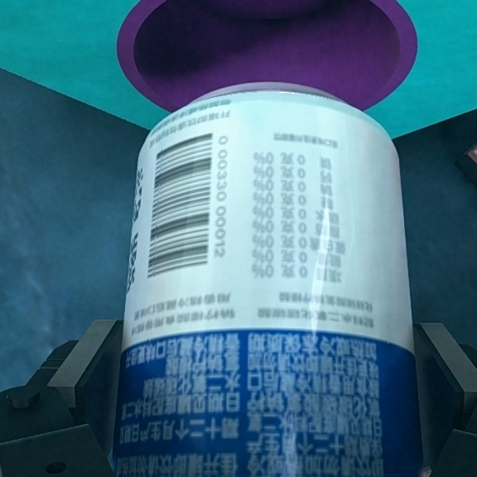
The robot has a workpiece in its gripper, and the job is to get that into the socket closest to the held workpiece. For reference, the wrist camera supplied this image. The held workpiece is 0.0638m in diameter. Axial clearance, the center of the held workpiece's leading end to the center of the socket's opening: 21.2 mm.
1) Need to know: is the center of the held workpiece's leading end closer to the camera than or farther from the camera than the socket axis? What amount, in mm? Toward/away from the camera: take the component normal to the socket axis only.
0.1 mm farther
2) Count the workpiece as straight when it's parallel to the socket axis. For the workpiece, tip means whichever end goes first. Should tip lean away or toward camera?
toward
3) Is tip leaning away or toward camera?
away
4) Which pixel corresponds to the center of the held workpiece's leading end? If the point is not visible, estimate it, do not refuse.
(267, 137)
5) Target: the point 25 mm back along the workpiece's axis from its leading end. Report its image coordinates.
(267, 227)
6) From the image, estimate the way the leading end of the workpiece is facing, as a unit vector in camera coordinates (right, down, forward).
[0.01, -0.93, 0.37]
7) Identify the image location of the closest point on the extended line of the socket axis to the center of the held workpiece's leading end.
(266, 136)
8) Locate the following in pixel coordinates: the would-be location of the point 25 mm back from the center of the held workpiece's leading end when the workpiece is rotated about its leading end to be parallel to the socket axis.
(268, 230)
